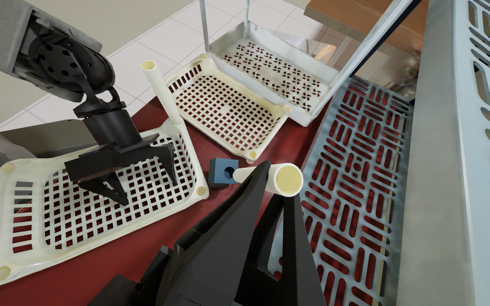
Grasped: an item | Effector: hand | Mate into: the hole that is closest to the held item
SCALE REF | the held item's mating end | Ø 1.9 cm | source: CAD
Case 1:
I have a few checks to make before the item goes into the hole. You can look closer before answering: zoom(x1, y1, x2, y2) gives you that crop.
zoom(180, 120, 280, 220)
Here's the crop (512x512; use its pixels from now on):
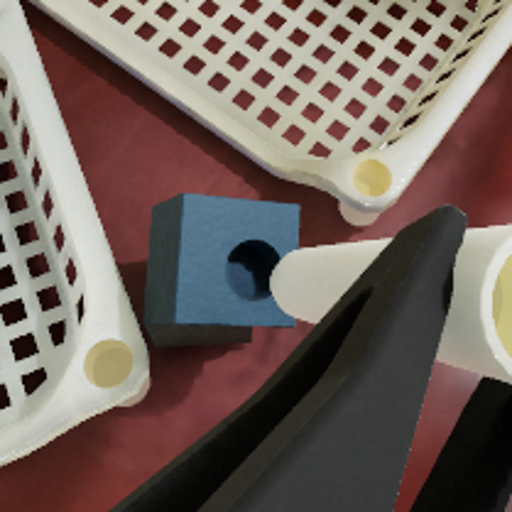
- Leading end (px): (295, 282)
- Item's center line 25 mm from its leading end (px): (315, 284)
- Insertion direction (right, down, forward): [-0.45, 0.16, 0.88]
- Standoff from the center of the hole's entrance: 42 mm
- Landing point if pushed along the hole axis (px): (243, 286)
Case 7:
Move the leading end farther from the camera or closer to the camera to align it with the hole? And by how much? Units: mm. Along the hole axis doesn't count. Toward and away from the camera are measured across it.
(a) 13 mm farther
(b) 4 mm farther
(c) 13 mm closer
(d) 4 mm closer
b
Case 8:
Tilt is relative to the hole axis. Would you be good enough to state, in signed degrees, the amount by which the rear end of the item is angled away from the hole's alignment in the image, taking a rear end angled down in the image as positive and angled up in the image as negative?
+2°
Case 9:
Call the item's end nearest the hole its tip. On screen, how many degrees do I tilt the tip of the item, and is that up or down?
2°, down
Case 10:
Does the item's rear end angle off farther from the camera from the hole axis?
No
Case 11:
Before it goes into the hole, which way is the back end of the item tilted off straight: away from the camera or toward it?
The back end is tilted 12° toward the camera.
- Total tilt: 12°
